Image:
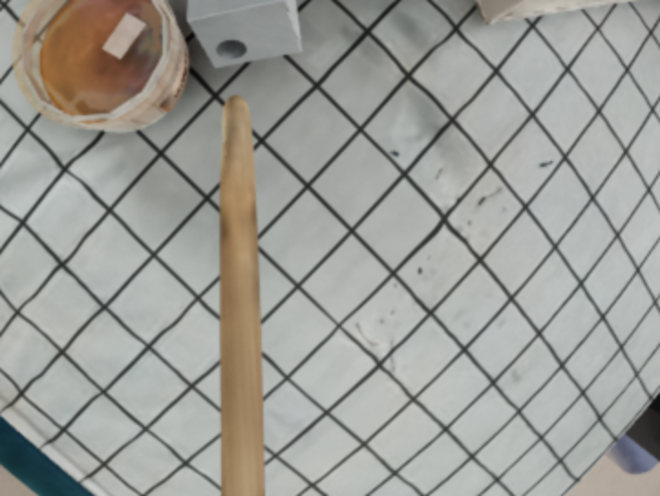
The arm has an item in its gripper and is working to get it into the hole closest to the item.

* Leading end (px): (235, 99)
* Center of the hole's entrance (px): (231, 49)
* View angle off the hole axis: 51 deg
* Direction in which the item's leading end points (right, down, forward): [-0.01, -0.94, 0.35]
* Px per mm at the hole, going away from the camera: 1.3
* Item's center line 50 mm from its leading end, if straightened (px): (237, 203)
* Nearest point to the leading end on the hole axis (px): (232, 100)
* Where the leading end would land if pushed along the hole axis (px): (234, 48)

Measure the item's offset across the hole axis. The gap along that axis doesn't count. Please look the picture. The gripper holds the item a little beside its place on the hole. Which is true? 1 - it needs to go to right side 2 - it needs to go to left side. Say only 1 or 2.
2

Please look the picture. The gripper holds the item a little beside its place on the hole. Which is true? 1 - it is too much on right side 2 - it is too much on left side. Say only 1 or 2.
1

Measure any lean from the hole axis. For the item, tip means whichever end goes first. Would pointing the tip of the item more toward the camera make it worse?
No
